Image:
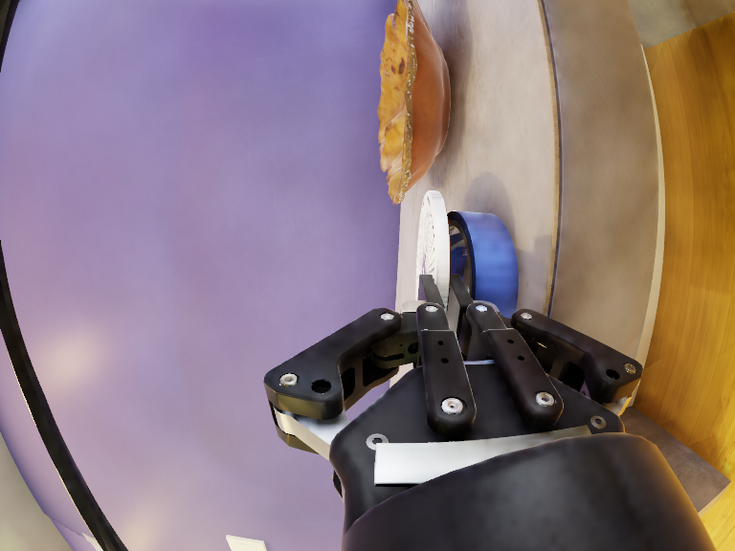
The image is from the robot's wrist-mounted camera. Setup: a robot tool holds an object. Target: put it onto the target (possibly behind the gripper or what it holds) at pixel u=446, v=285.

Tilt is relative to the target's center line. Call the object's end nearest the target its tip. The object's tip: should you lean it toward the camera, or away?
away
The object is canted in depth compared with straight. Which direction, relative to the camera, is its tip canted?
Toward the camera
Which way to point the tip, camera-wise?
Away from the camera.
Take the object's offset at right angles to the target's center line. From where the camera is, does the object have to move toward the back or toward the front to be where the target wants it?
front
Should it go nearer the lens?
Yes
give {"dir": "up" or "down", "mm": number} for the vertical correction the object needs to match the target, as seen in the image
{"dir": "down", "mm": 8}
